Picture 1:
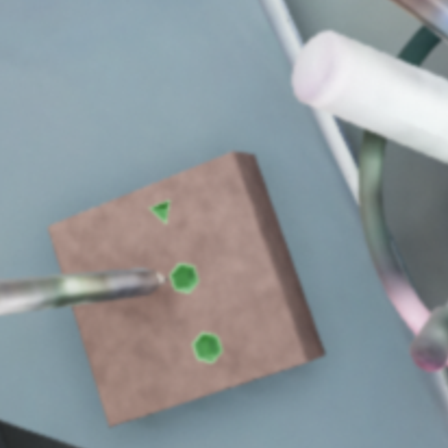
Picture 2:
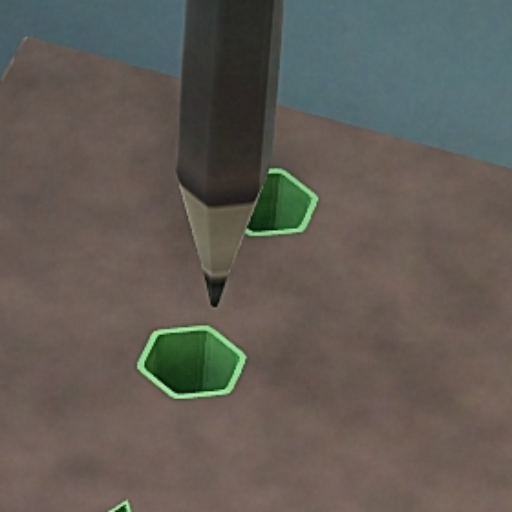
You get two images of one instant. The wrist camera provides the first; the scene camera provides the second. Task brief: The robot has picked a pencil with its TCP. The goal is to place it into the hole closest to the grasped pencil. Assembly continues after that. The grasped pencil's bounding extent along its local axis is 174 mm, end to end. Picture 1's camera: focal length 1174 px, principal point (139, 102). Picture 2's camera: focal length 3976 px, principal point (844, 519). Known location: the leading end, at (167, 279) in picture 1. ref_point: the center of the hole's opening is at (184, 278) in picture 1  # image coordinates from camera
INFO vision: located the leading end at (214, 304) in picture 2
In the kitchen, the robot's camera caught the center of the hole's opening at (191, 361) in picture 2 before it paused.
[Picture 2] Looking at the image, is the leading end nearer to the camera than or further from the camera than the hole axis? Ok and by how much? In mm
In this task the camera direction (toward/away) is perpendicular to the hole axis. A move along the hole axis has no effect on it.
Nearer, 1.1 mm
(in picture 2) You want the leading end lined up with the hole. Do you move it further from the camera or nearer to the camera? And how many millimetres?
Further, 1.1 mm
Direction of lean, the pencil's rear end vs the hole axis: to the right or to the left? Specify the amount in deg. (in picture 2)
0°
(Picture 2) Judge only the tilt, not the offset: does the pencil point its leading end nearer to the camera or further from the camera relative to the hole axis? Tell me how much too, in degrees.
0°
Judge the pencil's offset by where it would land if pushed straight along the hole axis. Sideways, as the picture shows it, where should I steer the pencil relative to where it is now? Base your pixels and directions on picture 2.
Further left
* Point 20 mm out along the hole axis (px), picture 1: (155, 281)
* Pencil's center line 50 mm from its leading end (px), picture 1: (86, 287)
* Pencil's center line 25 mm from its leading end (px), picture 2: (230, 67)
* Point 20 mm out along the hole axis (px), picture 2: (205, 180)
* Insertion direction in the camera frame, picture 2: [-0.17, 0.66, 0.73]
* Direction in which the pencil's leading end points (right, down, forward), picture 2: [-0.16, 0.66, 0.73]
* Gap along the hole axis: 7.8 mm
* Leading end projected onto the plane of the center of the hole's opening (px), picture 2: (209, 372)
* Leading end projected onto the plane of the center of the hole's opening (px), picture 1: (178, 277)
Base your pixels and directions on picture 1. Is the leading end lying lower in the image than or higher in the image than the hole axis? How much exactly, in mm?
Higher, 0.3 mm
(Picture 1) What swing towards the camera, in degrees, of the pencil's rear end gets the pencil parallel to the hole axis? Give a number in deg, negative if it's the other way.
0
